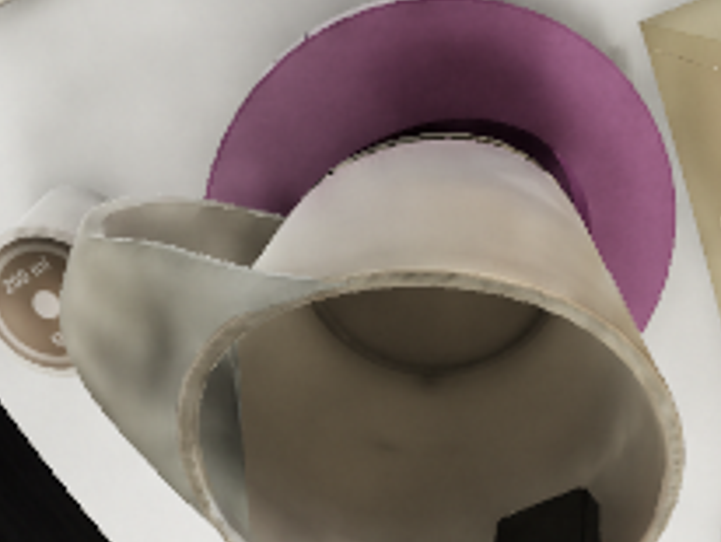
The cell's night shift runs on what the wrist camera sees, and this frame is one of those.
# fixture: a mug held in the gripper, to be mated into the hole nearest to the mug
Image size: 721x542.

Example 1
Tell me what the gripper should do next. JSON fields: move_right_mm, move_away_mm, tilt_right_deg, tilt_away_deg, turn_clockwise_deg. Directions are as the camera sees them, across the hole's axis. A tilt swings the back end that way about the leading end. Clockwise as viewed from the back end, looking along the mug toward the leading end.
{"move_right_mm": 5.9, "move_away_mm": 2.0, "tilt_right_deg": 6, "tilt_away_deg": 2, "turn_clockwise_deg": 0}
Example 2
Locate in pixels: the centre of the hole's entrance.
(448, 244)
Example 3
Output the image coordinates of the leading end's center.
(431, 258)
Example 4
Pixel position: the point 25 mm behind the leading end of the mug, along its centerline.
(432, 293)
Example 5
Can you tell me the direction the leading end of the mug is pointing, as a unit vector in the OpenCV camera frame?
[-0.12, -0.24, 0.96]
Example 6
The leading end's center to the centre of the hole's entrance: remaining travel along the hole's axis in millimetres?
Can't tell exactly from this far: roughly 4 to 29 mm. A closer look would help.
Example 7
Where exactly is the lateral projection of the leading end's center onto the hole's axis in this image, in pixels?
(453, 257)
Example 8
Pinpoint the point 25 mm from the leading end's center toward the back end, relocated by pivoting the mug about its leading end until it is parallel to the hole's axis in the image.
(443, 292)
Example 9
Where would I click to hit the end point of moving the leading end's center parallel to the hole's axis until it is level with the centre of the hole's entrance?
(427, 245)
